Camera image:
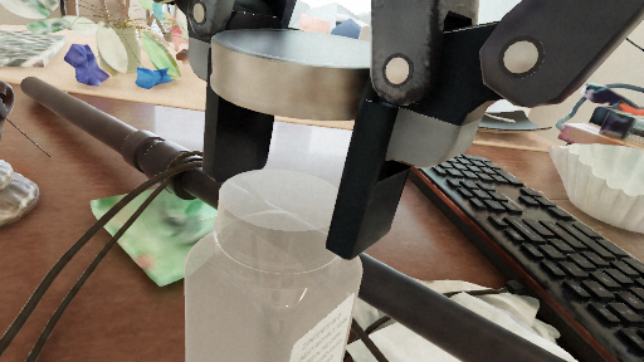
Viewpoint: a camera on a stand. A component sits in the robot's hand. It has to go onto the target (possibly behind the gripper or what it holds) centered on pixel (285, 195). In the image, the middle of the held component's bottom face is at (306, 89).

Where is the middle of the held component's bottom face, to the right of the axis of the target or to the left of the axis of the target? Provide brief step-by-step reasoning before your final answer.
Leading end at (306, 89), target at (285, 195)
Gap along the axis ≈ 30.8 mm
Pushed straight on, it lands at (290, 198)
Its miss has a component of 6.0 px to the right
Scale that way ≈ 3.55 px/mm
Offset = 6.0 / 3.55 = 1.7 mm
Answer: right
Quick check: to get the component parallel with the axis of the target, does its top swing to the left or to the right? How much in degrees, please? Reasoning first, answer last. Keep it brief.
Leading end at (306, 89)
10 mm back along its center line: (310, 47)
If it were straight, that would be at (312, 47)
The difference has a component of 1.9 px to the left
At about 4.29 px/mm, that's 1.9 / 4.29 = 0.4 mm
Its top leans asin(0.4 / 10) = 2° that way, so its leading end points to the right
Answer: right, 2°
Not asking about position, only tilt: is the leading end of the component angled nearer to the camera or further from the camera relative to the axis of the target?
further
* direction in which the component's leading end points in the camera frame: [-0.11, 0.87, 0.48]
